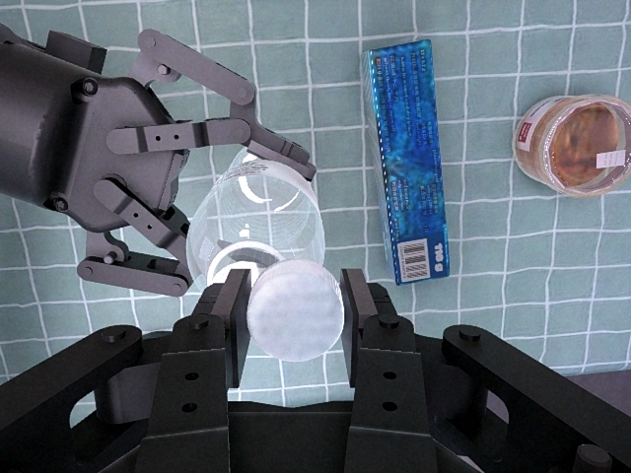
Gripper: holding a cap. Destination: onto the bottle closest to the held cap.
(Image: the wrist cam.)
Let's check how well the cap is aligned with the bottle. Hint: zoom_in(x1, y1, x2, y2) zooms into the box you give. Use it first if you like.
zoom_in(200, 163, 510, 473)
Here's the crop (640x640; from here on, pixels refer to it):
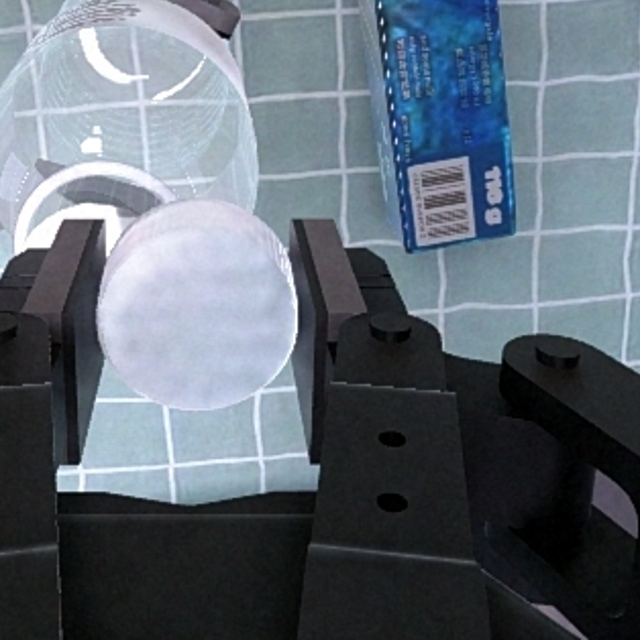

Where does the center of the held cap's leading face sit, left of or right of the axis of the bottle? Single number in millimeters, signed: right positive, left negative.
16

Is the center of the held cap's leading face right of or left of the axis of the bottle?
Right

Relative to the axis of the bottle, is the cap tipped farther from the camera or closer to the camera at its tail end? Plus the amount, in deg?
0.6° closer

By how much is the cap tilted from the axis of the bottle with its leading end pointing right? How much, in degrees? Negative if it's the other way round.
0.7

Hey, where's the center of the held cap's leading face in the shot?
(198, 286)

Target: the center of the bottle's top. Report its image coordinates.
(97, 278)

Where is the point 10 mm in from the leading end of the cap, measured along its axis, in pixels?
(197, 314)

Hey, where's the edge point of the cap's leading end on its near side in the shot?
(207, 197)

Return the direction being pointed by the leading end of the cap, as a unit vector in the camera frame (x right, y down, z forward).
[-0.04, -0.29, 0.96]

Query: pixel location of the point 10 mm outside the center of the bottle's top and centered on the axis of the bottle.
(91, 306)

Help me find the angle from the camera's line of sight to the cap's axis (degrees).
24.6

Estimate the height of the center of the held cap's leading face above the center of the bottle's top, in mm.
2

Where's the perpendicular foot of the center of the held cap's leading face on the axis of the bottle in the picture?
(96, 284)
